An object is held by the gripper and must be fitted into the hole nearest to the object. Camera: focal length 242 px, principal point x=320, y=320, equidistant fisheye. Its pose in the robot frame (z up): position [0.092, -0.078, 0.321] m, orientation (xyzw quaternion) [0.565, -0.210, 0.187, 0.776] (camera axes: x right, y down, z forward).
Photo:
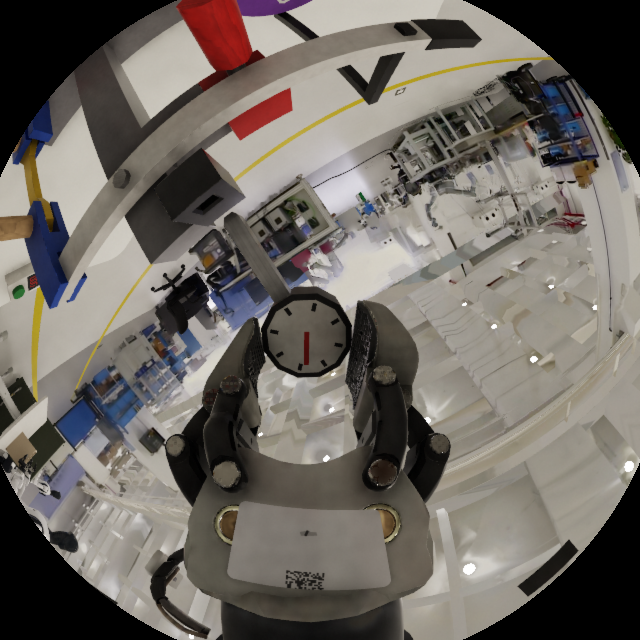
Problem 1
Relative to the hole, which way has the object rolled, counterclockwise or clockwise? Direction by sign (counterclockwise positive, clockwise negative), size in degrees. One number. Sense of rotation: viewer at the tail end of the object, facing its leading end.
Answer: 1
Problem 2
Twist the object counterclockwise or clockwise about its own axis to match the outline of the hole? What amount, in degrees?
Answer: Clockwise, 1°
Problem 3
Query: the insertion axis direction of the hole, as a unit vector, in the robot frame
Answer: [0.00, 0.00, -1.00]
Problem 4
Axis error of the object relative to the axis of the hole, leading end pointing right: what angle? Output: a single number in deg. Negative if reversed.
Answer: 1
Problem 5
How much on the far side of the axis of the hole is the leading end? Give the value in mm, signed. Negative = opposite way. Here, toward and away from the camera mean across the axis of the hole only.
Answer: 8.6
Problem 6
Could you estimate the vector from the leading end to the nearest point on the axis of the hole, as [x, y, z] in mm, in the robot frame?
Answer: [-3.9, 9.6, 0.0]
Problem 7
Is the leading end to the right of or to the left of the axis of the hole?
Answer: Right
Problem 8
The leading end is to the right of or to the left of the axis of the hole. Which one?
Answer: Right
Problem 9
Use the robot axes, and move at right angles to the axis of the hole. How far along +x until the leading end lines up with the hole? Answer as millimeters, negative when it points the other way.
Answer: -3.9
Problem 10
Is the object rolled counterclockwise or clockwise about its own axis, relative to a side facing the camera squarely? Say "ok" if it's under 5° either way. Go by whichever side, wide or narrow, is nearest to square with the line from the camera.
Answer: Counterclockwise
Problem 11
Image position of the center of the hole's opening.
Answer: x=208, y=204
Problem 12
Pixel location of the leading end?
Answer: x=229, y=214
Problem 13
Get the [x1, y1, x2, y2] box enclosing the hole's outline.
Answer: [192, 194, 222, 214]
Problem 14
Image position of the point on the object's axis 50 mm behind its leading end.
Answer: x=283, y=296
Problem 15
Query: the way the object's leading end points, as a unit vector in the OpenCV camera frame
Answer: [-0.53, -0.80, -0.28]
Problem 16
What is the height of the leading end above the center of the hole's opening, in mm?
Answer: 7.9 mm
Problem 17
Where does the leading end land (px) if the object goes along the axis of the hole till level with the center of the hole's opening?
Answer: x=221, y=203
